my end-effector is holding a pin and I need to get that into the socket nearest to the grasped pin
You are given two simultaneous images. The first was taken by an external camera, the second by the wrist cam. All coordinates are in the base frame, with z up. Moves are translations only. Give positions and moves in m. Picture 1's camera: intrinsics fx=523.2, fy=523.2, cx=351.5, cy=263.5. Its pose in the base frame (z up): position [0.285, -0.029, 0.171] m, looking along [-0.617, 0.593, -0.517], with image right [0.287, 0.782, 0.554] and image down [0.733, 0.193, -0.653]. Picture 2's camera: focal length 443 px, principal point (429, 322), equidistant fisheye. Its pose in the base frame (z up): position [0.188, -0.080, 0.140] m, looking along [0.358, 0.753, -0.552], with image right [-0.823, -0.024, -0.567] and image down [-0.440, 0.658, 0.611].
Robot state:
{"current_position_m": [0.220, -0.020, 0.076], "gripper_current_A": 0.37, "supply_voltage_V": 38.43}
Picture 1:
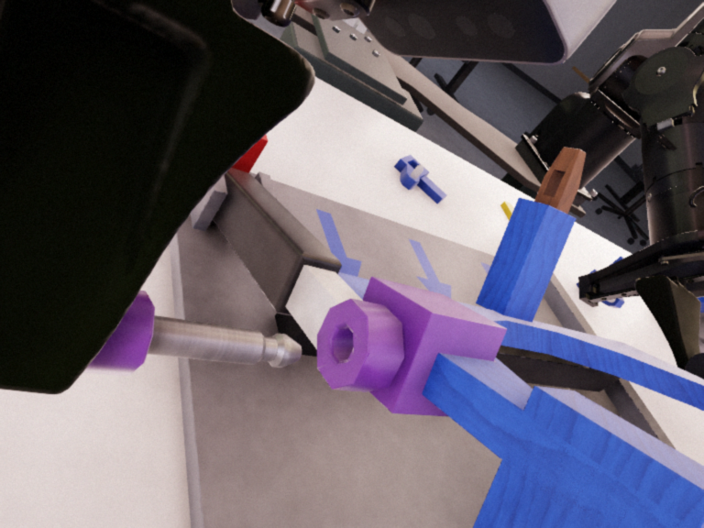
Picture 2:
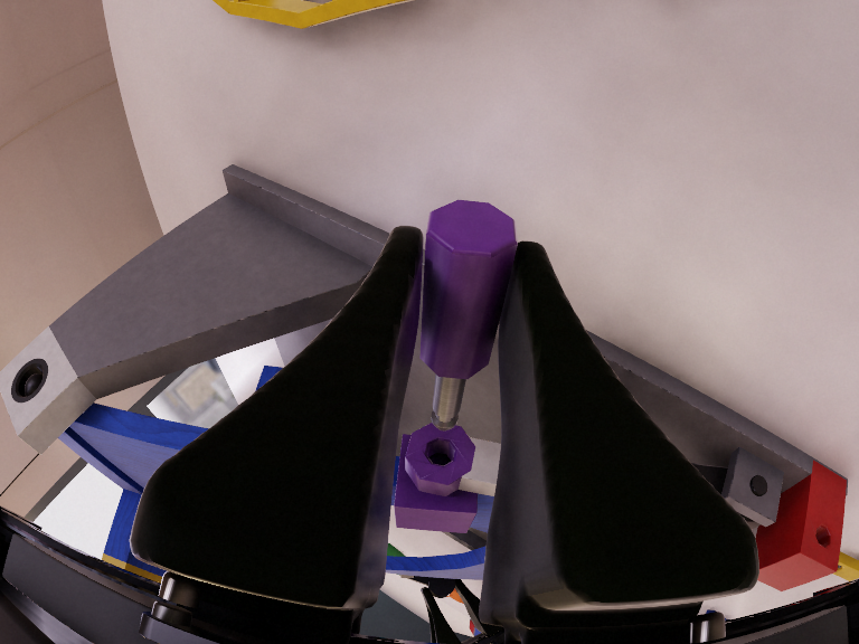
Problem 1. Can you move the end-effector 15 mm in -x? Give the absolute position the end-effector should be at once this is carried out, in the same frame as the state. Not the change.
[0.205, -0.020, 0.076]
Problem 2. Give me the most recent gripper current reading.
0.37 A
